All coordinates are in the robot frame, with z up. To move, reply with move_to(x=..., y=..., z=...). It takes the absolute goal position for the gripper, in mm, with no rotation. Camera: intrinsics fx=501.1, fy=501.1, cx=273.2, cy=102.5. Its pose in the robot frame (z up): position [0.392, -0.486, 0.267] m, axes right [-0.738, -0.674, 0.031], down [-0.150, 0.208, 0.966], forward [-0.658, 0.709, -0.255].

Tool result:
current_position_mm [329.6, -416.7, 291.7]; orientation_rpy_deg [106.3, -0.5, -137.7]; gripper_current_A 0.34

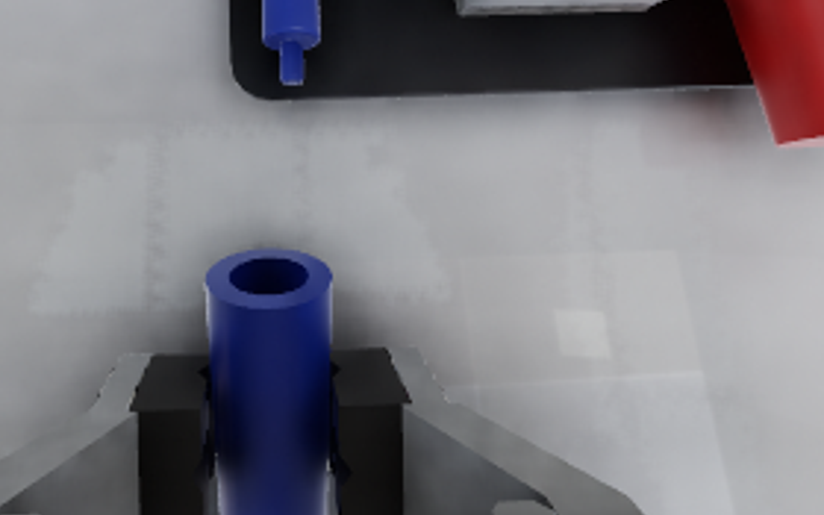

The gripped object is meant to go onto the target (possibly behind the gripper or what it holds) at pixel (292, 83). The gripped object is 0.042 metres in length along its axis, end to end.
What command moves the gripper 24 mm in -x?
move_to(x=305.6, y=-416.7, z=291.7)
